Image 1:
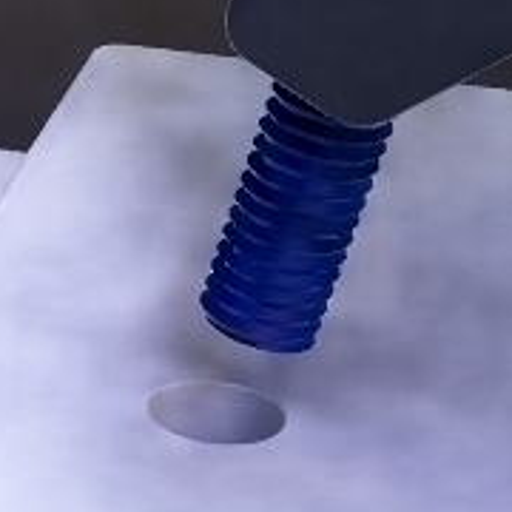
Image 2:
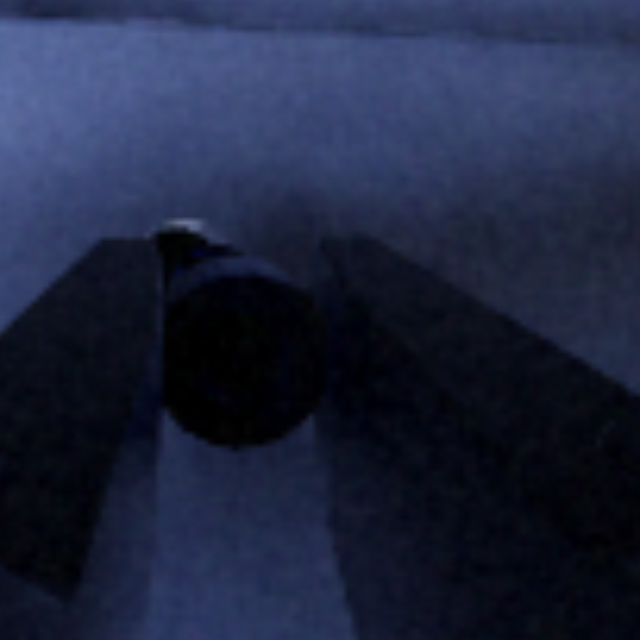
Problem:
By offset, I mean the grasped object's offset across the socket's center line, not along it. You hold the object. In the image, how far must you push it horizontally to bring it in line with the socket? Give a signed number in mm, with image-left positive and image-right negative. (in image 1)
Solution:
+2 mm

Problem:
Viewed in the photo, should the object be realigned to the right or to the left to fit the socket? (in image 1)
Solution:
Left

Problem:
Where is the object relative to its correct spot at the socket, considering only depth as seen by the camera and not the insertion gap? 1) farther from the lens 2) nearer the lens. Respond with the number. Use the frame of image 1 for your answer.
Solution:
1

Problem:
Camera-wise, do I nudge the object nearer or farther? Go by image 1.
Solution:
nearer

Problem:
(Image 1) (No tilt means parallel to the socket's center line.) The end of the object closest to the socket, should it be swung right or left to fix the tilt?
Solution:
It should be swung right.

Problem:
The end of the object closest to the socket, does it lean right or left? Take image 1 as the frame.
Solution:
It leans left.

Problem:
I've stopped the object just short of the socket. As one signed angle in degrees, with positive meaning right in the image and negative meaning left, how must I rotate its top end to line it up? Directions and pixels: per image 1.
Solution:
-11°
